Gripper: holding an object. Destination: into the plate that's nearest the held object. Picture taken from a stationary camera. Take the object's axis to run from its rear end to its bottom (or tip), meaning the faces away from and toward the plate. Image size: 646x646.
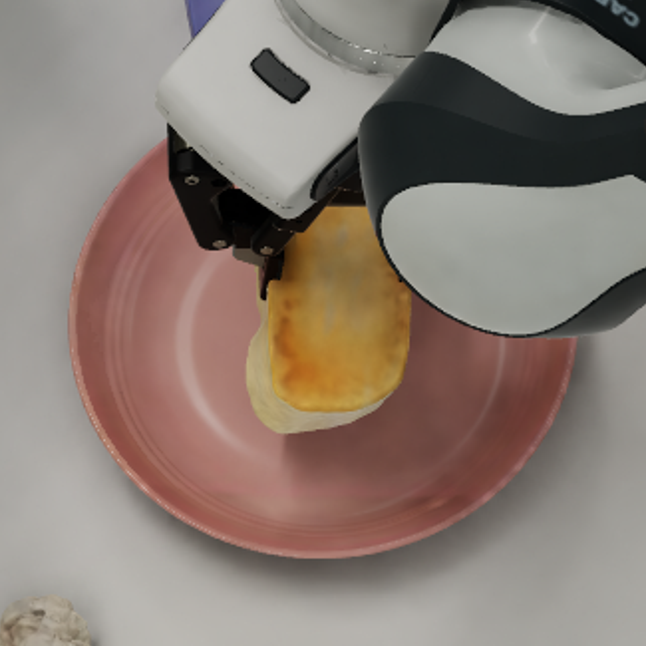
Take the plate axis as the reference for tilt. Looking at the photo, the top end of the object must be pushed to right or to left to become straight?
left
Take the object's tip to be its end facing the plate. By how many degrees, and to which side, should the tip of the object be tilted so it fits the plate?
9° to the right
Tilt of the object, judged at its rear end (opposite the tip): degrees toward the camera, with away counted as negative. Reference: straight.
9°
